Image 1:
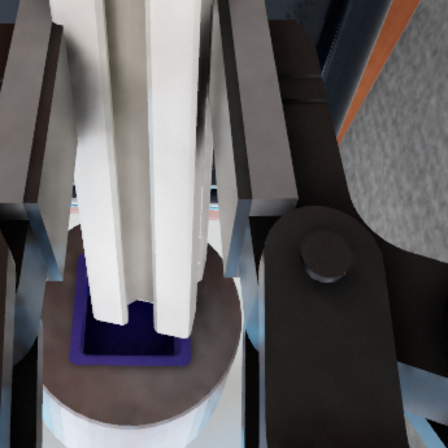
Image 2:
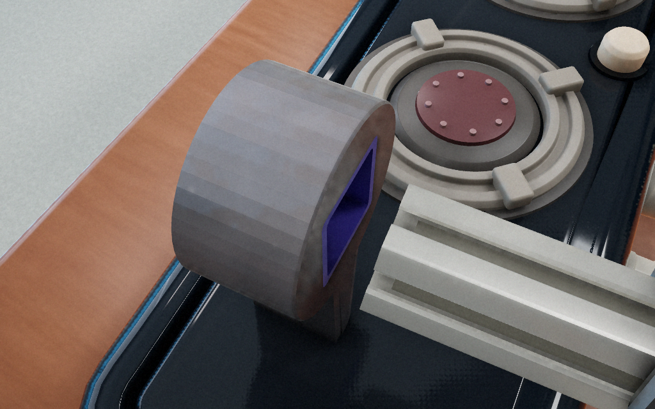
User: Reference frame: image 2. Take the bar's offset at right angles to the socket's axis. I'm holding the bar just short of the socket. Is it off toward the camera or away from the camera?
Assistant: It's off toward the camera.

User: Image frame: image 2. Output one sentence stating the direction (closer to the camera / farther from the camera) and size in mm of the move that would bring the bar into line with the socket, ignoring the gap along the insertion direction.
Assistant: Move it 2 mm farther from the camera.

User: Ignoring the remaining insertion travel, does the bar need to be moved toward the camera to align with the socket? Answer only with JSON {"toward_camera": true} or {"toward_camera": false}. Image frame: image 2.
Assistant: {"toward_camera": false}

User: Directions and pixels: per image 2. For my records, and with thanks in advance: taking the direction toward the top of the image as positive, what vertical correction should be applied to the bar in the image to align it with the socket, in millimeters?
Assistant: +4 mm

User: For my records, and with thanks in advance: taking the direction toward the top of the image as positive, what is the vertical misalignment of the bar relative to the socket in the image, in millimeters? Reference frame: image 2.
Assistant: -4 mm

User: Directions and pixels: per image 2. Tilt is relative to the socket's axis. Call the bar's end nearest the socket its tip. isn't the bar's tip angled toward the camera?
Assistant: yes

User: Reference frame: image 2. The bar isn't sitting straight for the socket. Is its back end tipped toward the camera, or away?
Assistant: Away

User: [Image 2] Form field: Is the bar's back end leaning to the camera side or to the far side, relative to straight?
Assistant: The back end leans 7° to the far side.
